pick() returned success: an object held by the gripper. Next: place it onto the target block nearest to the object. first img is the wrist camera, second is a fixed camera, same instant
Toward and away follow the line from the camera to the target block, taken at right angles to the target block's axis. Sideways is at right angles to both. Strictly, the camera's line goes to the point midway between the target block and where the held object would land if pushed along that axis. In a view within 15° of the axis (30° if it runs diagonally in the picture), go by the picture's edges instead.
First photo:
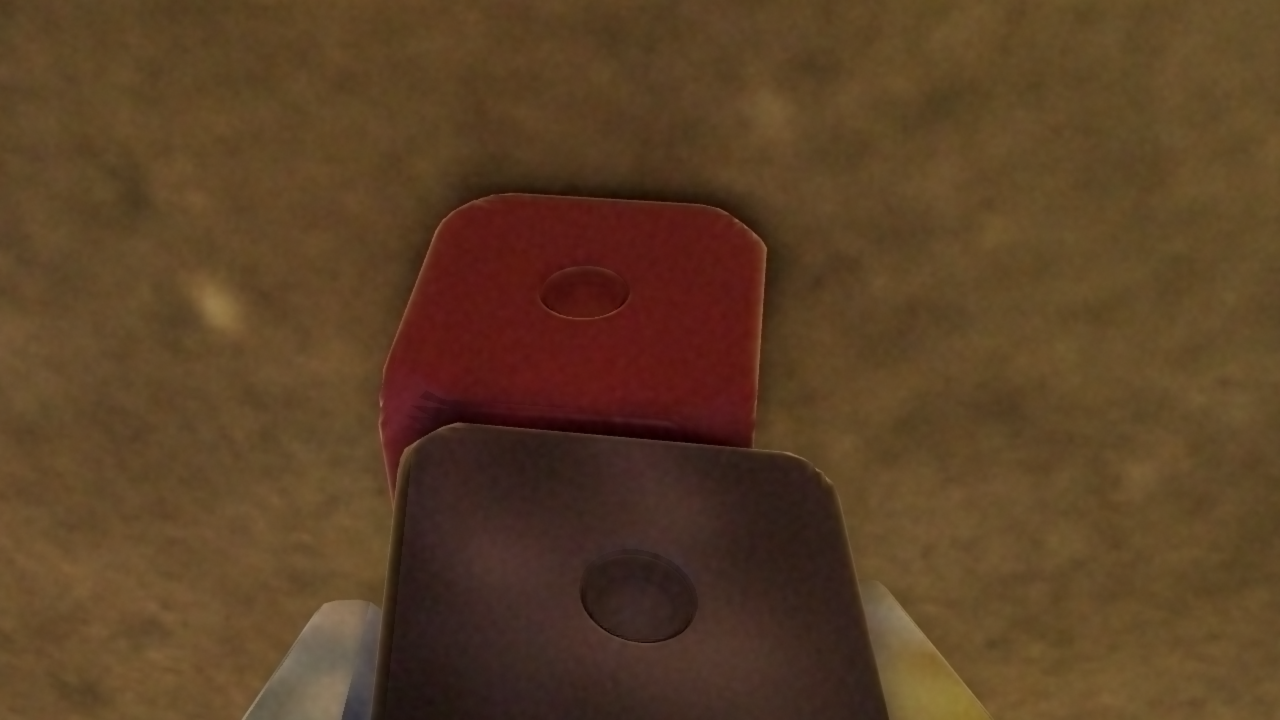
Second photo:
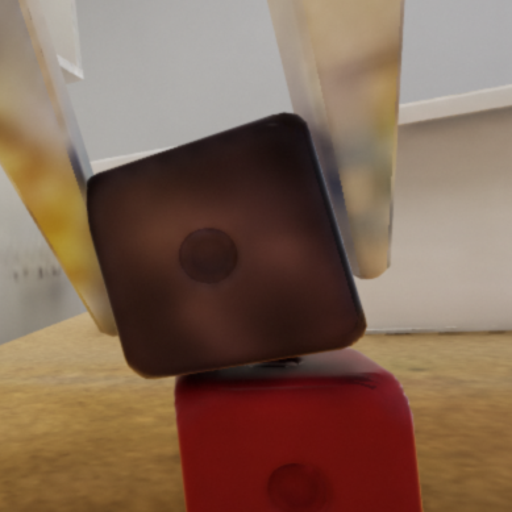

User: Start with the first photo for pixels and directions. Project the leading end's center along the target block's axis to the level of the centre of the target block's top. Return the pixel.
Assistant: (598, 541)
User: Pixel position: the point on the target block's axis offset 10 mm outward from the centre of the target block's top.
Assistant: (546, 628)
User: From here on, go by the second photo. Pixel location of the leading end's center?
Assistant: (250, 345)
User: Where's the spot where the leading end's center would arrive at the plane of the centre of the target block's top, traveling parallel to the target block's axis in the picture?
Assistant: (252, 362)
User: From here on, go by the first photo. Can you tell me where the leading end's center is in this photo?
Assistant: (594, 566)
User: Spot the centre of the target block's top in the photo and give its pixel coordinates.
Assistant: (564, 541)
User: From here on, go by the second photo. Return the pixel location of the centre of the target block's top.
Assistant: (271, 361)
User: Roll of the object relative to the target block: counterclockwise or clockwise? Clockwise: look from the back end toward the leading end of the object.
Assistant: Clockwise
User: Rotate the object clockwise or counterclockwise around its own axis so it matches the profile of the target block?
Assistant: Counterclockwise
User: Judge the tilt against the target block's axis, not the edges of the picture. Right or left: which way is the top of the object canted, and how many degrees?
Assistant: Left, 9 degrees
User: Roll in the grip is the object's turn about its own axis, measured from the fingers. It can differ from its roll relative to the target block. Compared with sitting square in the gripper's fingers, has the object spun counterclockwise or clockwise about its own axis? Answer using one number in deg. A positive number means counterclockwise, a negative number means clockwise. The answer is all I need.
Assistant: -10
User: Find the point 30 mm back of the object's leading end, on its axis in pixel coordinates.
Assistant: (203, 182)
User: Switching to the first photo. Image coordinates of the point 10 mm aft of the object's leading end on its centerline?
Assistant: (597, 657)
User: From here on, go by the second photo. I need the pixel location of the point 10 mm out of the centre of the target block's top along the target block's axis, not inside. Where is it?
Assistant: (265, 304)
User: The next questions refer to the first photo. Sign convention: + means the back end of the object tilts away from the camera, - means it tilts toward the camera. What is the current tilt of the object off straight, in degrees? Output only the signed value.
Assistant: -2
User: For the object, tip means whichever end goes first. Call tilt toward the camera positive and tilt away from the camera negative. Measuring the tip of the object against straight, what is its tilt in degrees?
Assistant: -2°
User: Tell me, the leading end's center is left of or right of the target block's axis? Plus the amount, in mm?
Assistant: Right, 3.1 mm
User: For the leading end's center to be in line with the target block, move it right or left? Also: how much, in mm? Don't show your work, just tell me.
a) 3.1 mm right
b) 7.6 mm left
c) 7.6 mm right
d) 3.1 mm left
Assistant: d
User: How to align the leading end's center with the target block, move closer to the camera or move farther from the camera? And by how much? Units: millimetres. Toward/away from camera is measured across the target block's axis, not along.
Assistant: Farther, 0.8 mm
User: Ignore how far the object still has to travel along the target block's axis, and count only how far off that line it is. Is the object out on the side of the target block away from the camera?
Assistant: No
